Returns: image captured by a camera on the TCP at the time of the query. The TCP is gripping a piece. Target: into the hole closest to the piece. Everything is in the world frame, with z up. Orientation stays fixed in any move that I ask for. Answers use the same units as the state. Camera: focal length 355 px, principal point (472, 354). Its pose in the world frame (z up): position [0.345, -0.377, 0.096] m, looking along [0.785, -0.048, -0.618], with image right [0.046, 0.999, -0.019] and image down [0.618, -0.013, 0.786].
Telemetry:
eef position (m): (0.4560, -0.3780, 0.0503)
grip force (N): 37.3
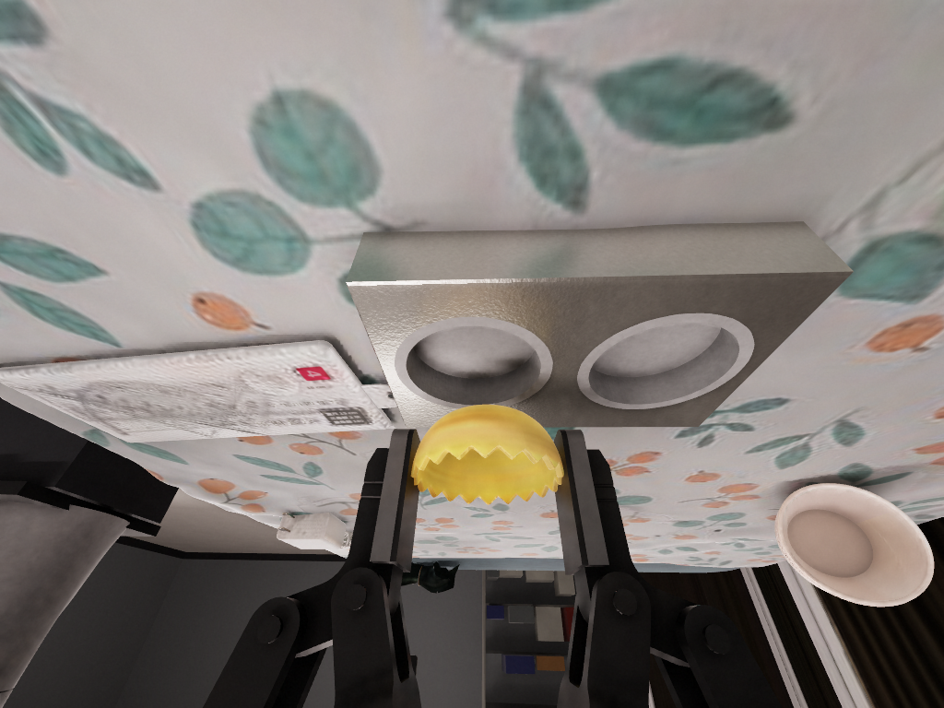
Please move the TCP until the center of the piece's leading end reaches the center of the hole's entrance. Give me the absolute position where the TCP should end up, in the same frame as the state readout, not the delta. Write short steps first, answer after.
Now at (0.4560, -0.3780, 0.0503)
Move by (-0.0089, -0.0044, -0.0149)
x: 0.4560 - 0.0089 = 0.4471
y: -0.3780 - 0.0044 = -0.3824
z: 0.0503 - 0.0149 = 0.0354
Final answer: (0.4471, -0.3824, 0.0354)
